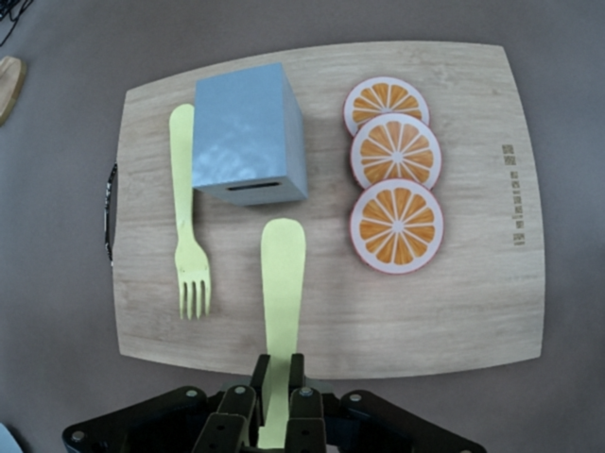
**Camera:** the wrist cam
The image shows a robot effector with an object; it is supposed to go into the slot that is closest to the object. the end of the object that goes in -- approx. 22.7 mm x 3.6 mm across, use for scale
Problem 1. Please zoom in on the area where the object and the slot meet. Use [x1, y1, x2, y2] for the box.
[160, 140, 410, 390]
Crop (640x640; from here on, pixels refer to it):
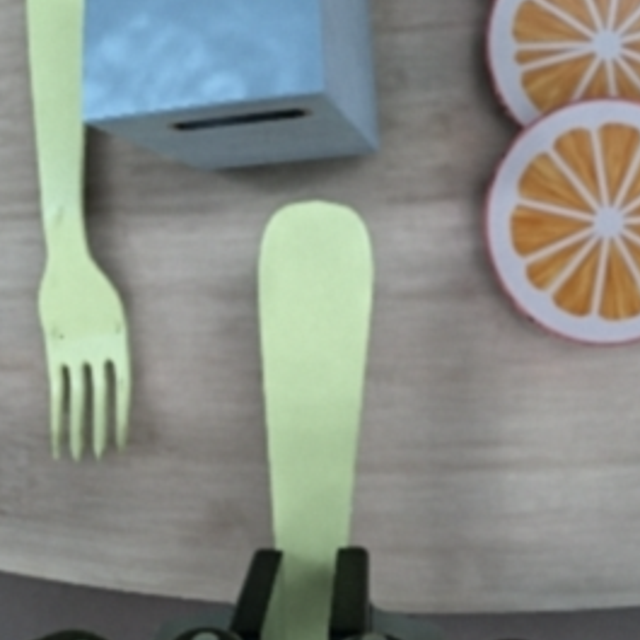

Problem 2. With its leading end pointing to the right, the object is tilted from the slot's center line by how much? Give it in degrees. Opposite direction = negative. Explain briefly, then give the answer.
Leading end at (315, 200)
50 mm back along its center line: (317, 452)
If it were straight, that would be at (331, 451)
The difference has a component of 13.6 px to the left
At about 5.05 px/mm, that's 13.6 / 5.05 = 2.7 mm
Its tail end leans asin(2.7 / 50) = 3° that way, so its leading end points to the right
Answer: 3

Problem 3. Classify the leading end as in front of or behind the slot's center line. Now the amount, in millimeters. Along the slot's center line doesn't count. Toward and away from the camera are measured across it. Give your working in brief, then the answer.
Leading end at (315, 200), slot at (238, 120)
Gap along the axis ≈ 15.5 mm
Pushed straight in, it lands at (311, 124)
Its miss has a component of 7.8 px away from the viewer
Scale that way ≈ 1.14 px/mm
Offset = 7.8 / 1.14 = 6.8 mm
Answer: 6.8 mm behind

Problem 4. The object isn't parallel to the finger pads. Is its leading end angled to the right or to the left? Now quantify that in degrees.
0°

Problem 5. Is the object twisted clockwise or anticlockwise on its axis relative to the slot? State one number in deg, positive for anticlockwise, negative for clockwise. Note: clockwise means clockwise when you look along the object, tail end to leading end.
-9
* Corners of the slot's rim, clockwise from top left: (169, 124), (299, 108), (308, 116), (183, 131)
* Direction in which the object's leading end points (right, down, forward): [-0.01, -1.00, 0.09]
